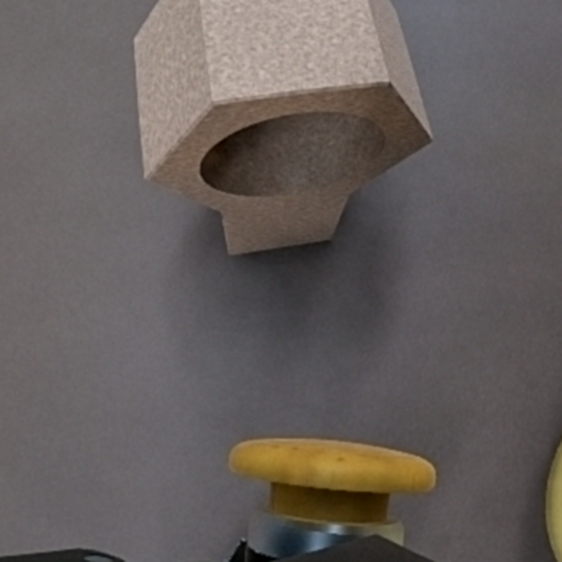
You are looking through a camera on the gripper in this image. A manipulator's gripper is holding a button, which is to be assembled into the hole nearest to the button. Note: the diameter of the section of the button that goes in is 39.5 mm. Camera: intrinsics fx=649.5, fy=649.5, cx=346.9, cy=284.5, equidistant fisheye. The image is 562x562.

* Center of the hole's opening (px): (293, 158)
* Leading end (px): (334, 440)
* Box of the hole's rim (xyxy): [199, 111, 385, 196]
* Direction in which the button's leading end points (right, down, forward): [0.09, -0.97, 0.22]
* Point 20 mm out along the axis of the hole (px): (308, 239)
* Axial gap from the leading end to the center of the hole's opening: 65 mm
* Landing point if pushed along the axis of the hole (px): (276, 135)
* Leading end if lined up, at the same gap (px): (348, 437)

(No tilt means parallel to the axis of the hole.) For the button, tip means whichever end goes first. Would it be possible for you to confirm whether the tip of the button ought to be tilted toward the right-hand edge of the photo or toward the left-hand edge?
It ought to be tilted toward the left-hand edge.

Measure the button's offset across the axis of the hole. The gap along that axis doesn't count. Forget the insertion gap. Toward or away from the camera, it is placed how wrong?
Too much toward the camera

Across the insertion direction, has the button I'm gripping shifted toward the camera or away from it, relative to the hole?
It has shifted toward the camera.
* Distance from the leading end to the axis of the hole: 14 mm
